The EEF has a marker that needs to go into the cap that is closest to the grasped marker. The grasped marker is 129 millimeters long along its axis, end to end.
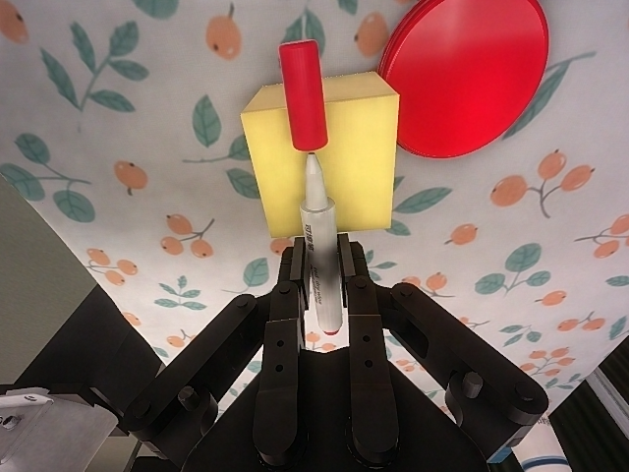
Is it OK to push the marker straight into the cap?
Yes. It's lined up and straight, so guide it straight in.
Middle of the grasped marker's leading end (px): (311, 153)
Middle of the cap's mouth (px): (310, 145)
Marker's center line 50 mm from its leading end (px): (321, 241)
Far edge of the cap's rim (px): (310, 140)
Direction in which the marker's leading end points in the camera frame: [-0.10, -0.79, -0.60]
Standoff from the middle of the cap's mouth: 3.0 mm
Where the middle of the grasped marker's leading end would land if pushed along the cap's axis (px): (310, 146)
